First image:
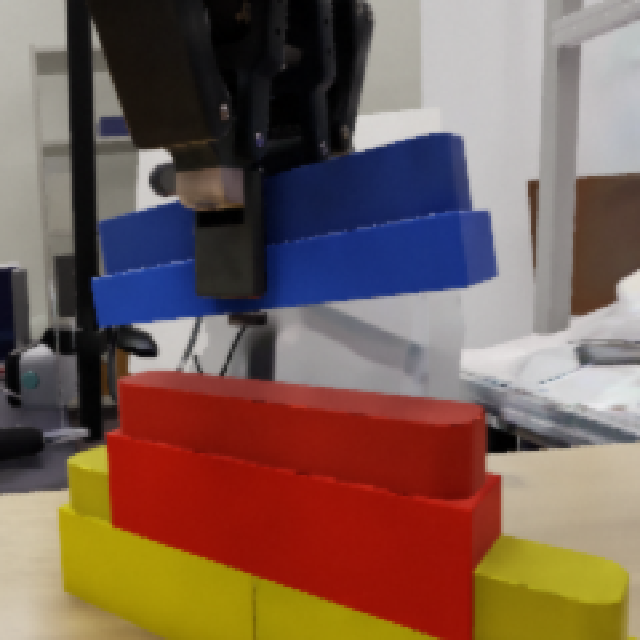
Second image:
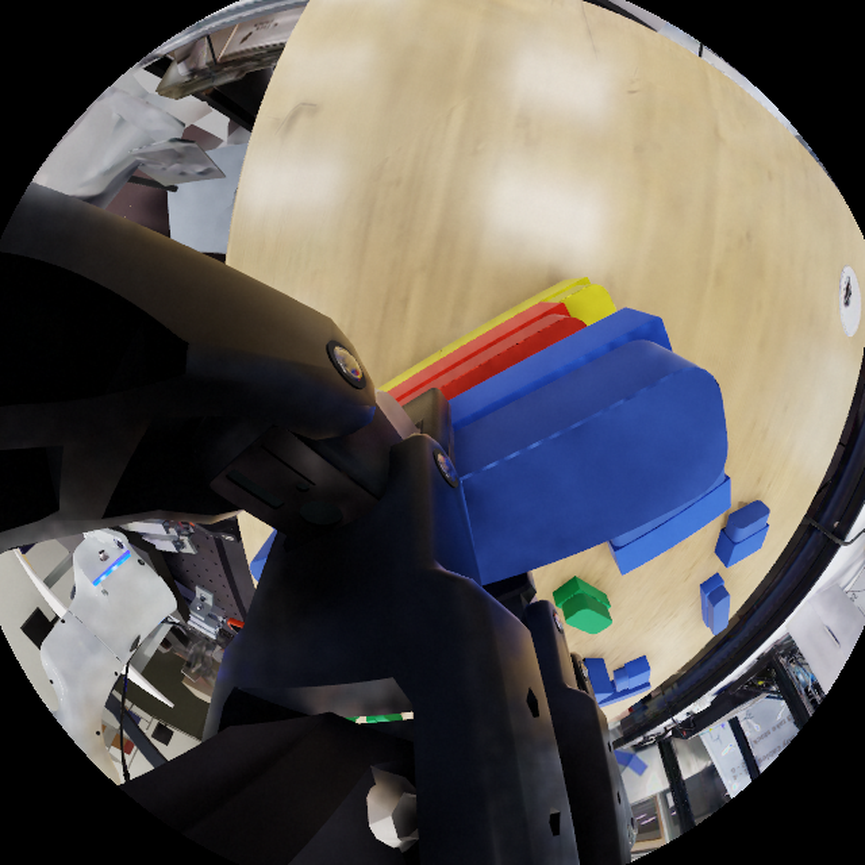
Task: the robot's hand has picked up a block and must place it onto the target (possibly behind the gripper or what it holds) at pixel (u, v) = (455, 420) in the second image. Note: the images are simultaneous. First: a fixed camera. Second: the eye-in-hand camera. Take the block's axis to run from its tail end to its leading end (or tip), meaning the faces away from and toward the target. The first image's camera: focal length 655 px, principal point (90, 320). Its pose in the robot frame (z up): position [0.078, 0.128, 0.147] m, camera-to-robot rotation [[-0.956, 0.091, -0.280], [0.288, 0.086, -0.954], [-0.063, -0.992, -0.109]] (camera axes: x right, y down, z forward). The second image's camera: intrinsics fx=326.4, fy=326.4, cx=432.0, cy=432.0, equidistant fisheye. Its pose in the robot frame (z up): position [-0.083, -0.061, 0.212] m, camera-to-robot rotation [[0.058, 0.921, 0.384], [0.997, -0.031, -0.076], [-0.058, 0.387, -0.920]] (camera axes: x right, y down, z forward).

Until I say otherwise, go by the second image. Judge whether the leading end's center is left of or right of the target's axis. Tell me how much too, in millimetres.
0.7 mm left
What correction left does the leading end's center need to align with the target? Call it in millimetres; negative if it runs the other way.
-0.7
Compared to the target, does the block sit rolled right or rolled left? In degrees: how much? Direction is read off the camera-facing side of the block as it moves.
0.5° left
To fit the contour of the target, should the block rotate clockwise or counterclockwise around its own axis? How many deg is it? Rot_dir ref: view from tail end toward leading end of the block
0.5° clockwise
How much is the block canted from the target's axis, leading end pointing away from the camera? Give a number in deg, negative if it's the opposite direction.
-4.2
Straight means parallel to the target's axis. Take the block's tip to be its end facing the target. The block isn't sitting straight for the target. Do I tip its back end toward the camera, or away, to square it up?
Toward
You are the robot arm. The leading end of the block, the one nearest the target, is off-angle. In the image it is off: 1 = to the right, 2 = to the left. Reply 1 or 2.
1
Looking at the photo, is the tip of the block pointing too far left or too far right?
It's pointing too far right.
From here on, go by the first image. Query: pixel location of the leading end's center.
(267, 306)
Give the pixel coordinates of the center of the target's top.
(271, 391)
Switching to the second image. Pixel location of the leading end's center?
(453, 455)
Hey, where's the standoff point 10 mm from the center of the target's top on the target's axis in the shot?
(455, 430)
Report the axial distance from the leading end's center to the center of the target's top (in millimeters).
28.5
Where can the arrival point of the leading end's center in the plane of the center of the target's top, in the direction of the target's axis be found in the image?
(453, 421)
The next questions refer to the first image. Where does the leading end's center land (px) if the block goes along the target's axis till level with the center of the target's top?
(270, 390)
